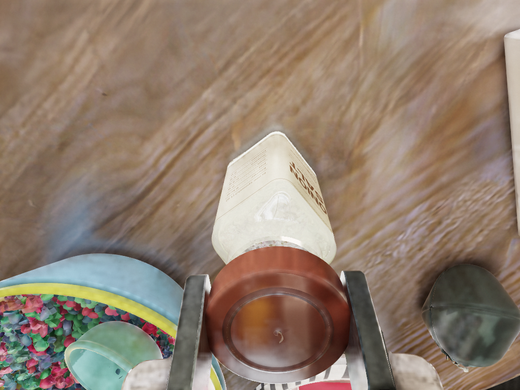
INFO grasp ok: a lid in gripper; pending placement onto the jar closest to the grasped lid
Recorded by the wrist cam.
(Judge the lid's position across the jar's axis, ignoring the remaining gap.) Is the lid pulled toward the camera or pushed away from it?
pulled

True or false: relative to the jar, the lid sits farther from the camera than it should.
False
